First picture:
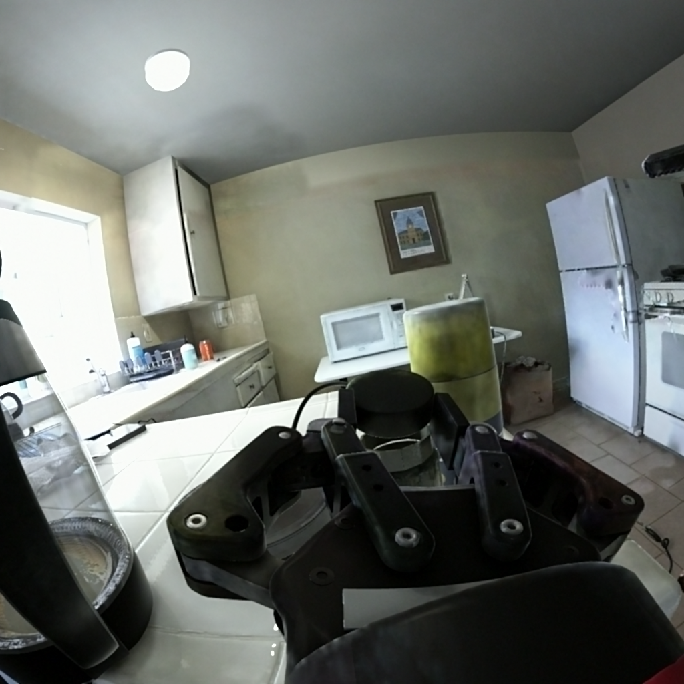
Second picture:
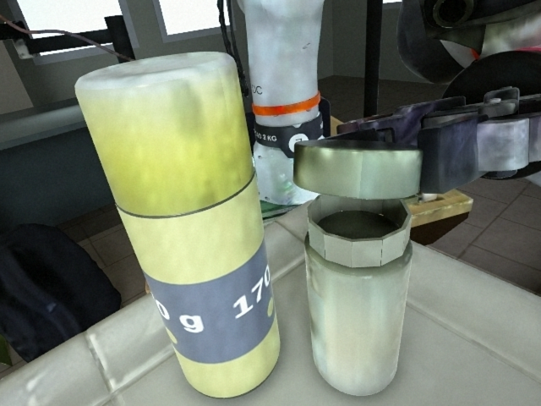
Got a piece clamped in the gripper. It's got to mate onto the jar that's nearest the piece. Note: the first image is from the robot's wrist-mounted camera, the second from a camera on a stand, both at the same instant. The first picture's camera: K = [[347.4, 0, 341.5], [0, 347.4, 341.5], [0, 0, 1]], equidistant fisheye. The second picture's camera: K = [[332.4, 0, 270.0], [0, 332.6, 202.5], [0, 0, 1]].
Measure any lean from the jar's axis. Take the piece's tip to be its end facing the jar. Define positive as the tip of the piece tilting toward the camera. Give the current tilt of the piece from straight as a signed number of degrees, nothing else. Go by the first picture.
-16
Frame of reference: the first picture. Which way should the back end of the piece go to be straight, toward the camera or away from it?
Away from the camera, by 16°.
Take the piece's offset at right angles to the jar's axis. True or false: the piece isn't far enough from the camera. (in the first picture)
False
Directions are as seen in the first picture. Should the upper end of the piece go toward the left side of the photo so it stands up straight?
Yes
